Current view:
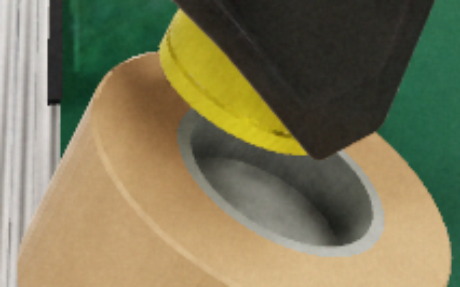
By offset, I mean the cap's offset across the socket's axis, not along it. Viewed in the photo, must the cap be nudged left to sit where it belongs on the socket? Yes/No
No
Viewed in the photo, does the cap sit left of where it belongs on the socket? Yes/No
Yes
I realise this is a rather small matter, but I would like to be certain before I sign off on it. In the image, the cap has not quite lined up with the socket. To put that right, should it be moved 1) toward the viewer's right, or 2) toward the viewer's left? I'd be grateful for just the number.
1
